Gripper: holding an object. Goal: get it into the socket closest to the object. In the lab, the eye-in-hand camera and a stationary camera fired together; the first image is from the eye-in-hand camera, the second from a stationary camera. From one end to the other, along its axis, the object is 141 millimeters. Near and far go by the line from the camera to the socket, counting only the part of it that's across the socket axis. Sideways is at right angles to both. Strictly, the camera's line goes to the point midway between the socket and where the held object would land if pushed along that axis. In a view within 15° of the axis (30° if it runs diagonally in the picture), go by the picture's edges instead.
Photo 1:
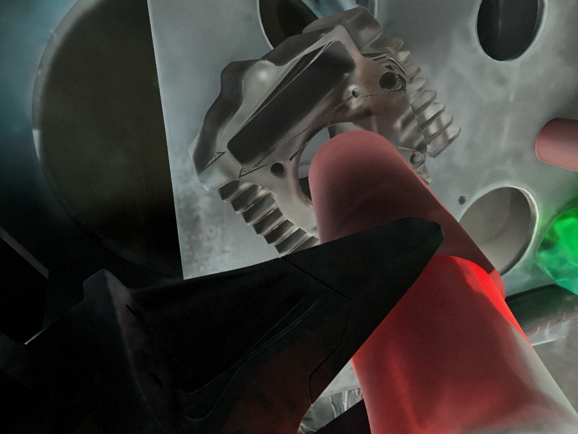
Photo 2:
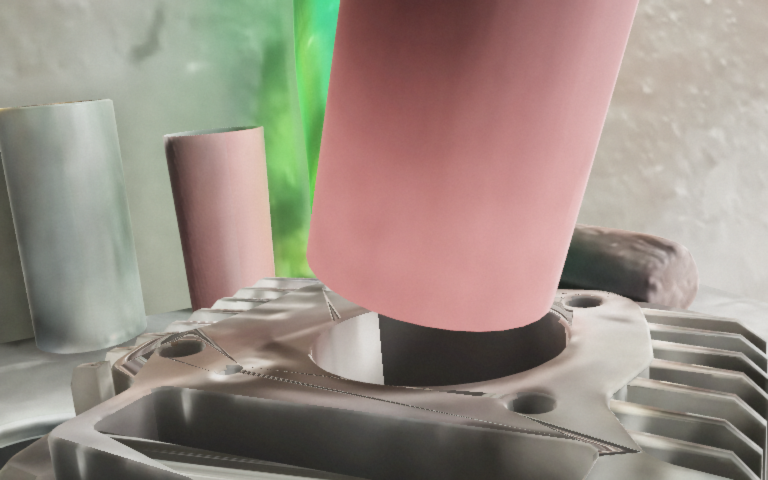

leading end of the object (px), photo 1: (354, 175)
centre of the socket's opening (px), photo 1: (341, 169)
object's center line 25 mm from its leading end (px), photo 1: (365, 198)
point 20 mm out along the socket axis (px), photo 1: (359, 179)
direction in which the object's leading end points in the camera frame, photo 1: [-0.04, -0.50, 0.86]
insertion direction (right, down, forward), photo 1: [-0.30, -0.35, 0.89]
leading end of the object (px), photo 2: (429, 269)
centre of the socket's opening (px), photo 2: (438, 334)
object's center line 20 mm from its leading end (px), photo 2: (451, 167)
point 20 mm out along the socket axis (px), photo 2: (430, 230)
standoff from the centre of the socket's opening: 0.012 m
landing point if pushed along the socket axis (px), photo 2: (434, 333)
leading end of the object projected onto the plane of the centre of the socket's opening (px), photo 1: (344, 169)
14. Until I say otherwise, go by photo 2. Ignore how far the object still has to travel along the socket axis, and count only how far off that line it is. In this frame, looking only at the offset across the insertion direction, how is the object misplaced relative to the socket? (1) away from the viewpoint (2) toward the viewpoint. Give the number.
1
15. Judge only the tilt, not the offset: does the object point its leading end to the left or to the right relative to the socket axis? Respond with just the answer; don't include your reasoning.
left
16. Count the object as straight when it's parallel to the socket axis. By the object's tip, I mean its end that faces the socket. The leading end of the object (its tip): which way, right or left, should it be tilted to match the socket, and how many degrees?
Right, 15°
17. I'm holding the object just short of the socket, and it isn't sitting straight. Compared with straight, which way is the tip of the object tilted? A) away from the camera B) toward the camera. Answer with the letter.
A
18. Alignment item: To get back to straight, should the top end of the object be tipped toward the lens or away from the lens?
The top end should be tipped 9° away from the lens.
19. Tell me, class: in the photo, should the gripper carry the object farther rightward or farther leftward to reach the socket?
It should carry it farther rightward.
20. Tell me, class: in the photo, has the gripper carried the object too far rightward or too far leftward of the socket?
It has carried it too far leftward.
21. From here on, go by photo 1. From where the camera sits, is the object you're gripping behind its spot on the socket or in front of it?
Behind
